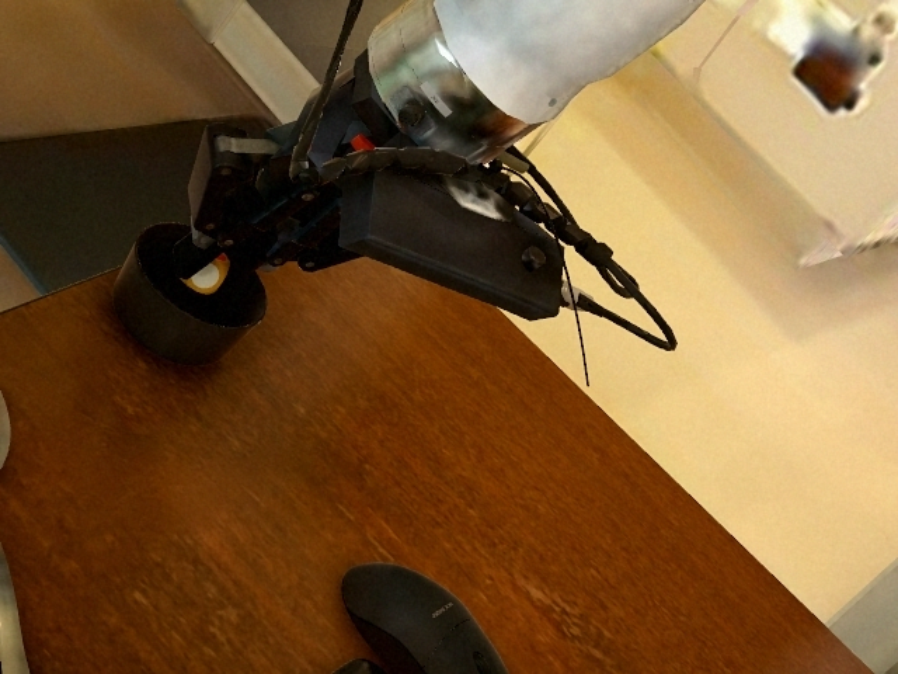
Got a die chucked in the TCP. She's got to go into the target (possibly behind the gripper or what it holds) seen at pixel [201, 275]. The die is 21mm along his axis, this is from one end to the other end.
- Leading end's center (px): (193, 283)
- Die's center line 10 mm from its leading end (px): (203, 268)
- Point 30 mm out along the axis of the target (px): (228, 237)
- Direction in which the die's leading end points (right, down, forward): [-0.56, 0.78, 0.27]
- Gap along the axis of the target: 2.4 mm
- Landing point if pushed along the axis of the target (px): (191, 286)
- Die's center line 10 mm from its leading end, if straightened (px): (202, 270)

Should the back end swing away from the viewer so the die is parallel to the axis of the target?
No

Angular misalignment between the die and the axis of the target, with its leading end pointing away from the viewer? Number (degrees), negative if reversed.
-14

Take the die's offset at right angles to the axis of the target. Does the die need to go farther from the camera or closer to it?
Farther from the camera, by 15.0 mm.
